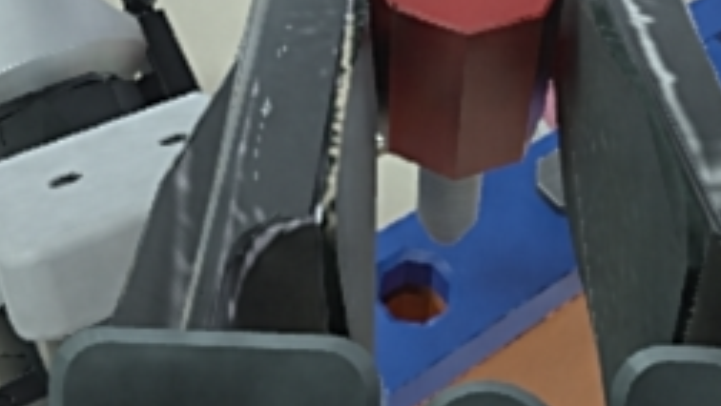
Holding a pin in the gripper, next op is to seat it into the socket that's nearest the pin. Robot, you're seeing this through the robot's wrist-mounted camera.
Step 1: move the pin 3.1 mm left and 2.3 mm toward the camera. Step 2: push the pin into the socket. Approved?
No. Tilt the pin's upper end 4° away from the camera, pivoting on its lower end. Then make that move, and push it straight in.

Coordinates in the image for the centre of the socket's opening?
(414, 286)

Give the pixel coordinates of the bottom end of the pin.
(445, 230)

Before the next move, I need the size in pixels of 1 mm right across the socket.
8.5

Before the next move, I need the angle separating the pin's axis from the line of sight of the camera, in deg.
34°

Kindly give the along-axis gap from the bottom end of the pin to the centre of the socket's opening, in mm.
7.7 mm

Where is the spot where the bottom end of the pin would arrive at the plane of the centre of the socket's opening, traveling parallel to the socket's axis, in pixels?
(441, 271)

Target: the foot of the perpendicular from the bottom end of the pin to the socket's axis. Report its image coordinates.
(416, 244)
